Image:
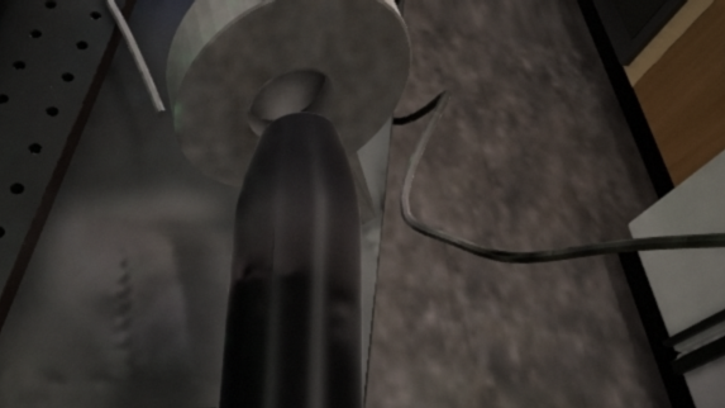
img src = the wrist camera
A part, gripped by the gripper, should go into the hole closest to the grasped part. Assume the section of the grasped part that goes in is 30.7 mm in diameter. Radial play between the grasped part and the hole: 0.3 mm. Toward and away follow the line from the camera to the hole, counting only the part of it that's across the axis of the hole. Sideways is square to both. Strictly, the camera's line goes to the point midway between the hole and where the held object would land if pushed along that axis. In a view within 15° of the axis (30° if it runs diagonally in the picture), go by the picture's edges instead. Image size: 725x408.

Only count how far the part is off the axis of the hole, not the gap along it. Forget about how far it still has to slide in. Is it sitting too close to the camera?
Yes
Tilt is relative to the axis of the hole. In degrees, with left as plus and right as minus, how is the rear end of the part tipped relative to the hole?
+14.8°
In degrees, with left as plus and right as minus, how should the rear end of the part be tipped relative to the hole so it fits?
-14.8°
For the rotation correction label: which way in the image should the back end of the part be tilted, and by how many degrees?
Right, 14.8°
